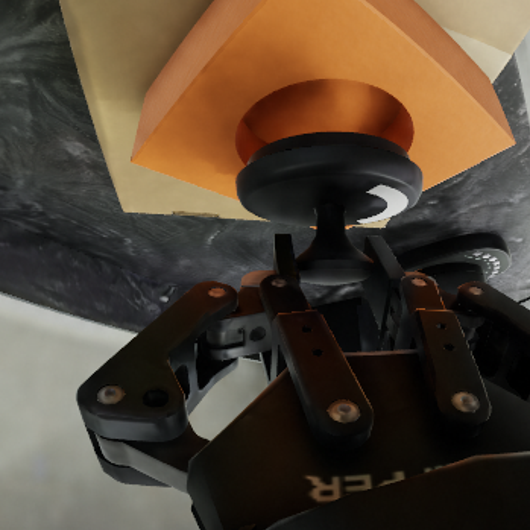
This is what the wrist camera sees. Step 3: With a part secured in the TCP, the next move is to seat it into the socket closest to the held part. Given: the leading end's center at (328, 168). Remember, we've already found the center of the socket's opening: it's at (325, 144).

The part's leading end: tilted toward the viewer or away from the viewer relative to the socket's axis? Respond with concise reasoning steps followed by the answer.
If it were straight, the part would be seen about 56° from end-on
It's seen about 68° from end-on
Its rear end leans 68 - 56 = 12° away from the viewer, so its leading end points toward the viewer
So: toward
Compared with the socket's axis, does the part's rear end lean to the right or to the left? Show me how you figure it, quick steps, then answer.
Leading end at (328, 168)
30 mm back along its center line: (331, 239)
If it were straight, that would be at (334, 234)
The difference has a component of 3.6 px to the left
At about 2.59 px/mm, that's 3.6 / 2.59 = 1.4 mm
Its rear end leans asin(1.4 / 30) = 3° that way, so its leading end points to the right
So: left
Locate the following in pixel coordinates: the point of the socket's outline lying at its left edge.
(237, 153)
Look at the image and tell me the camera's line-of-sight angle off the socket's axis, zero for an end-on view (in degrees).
52°
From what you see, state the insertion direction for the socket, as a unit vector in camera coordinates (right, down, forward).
[0.00, -0.90, 0.44]
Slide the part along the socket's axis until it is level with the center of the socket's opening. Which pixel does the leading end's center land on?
(326, 144)
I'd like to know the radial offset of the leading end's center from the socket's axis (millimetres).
0.8 mm
